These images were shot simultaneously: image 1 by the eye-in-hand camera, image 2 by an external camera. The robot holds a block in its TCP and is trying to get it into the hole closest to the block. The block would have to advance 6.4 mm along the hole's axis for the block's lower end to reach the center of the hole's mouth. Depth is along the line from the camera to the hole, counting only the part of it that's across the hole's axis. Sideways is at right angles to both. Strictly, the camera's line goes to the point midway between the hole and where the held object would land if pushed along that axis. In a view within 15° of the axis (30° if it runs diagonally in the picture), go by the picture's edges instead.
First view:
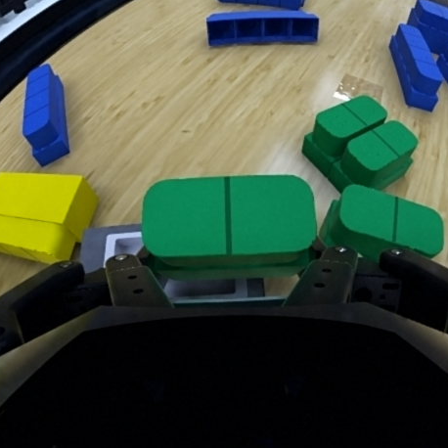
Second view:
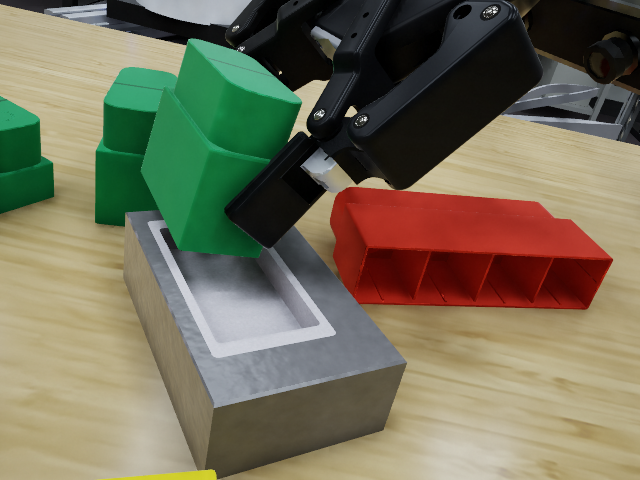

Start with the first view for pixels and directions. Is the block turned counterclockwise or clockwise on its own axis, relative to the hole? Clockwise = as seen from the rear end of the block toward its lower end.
clockwise
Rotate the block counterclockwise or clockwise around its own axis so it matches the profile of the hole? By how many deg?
2 deg counterclockwise
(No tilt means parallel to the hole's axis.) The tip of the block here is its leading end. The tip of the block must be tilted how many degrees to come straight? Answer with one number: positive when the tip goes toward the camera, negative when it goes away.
+11°
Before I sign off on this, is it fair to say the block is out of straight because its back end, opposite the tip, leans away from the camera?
No
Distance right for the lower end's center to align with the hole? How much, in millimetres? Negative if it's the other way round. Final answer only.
-33.5
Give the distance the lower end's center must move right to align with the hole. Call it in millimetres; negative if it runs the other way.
-33.5
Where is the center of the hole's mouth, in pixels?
(170, 264)
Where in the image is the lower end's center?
(232, 248)
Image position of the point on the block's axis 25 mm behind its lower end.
(231, 237)
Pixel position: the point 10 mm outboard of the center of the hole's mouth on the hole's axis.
(166, 257)
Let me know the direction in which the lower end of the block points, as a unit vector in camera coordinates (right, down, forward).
[0.00, 0.22, 0.98]
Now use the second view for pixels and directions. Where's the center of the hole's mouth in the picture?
(234, 273)
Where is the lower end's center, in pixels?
(196, 211)
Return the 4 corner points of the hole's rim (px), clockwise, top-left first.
(158, 228), (246, 221), (321, 324), (217, 344)
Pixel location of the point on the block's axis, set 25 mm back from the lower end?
(214, 153)
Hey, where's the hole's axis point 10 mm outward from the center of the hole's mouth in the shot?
(237, 250)
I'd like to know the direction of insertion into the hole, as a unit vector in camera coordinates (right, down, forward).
[-0.19, 0.84, 0.50]
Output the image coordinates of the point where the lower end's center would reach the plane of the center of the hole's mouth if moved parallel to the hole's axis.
(194, 225)
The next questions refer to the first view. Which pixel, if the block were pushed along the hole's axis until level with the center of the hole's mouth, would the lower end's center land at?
(233, 253)
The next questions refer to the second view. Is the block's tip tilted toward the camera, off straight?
Yes.
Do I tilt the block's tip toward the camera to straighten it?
No.
